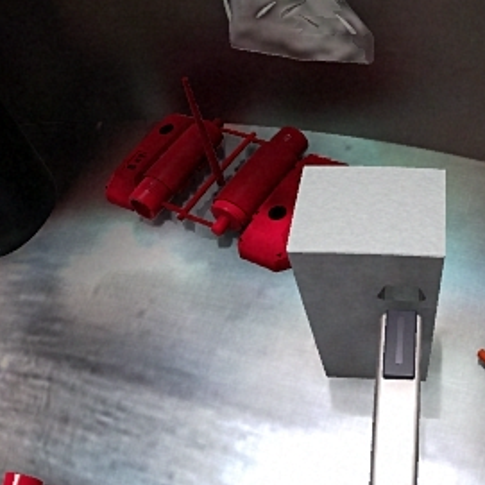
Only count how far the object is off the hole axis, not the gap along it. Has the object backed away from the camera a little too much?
Yes
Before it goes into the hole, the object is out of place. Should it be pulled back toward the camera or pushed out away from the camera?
Pulled back
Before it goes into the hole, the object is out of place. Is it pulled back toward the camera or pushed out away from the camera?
Pushed out
